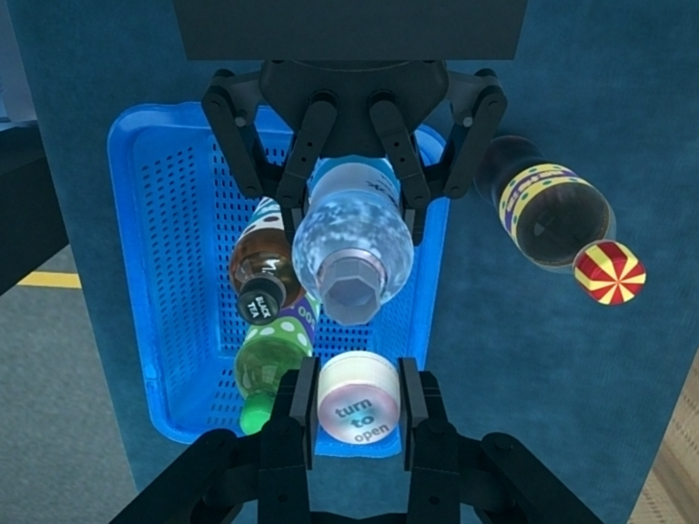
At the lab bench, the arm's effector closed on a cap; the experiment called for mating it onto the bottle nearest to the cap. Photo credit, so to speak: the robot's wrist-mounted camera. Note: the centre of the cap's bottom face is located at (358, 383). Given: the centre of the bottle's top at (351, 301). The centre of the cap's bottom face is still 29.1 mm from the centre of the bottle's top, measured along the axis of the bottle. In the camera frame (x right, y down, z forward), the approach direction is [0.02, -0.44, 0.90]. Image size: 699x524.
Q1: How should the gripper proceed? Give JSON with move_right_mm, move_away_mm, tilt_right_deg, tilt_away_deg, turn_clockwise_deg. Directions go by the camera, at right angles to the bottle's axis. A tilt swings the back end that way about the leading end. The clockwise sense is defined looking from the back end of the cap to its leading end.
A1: {"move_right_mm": -3.6, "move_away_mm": -18.9, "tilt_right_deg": 0, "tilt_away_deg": 0, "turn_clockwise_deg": 0}
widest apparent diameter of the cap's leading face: 82 px
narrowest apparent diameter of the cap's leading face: 64 px
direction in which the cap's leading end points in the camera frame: [0.02, -0.44, 0.90]
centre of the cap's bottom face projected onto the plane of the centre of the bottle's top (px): (358, 338)
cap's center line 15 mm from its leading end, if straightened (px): (358, 412)
